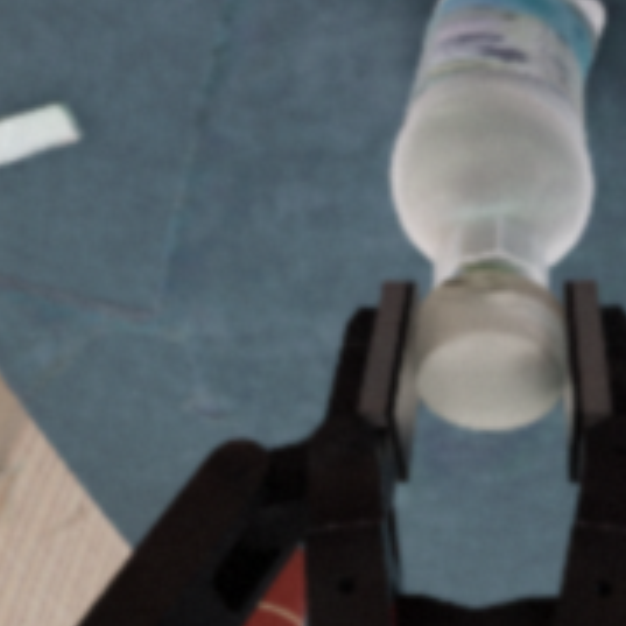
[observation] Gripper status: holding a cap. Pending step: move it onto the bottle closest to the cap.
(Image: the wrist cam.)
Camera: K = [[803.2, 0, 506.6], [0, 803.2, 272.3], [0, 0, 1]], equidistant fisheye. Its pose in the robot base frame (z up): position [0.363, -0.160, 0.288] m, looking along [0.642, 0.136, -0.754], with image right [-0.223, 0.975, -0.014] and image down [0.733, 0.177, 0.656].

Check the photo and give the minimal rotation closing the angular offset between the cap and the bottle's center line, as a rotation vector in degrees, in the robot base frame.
[0, -1, 0]

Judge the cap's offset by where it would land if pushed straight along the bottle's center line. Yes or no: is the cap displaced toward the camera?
Yes

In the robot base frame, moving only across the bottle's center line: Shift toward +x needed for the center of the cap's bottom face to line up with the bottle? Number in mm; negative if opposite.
1.9

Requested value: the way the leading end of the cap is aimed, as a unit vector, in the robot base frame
[-0.01, 0.01, -1.00]
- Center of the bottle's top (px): [492, 294]
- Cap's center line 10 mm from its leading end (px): [489, 360]
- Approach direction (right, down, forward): [0.01, -0.66, 0.75]
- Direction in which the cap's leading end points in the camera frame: [0.02, -0.66, 0.75]
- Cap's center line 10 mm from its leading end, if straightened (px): [490, 360]
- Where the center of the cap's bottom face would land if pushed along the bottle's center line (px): [493, 288]
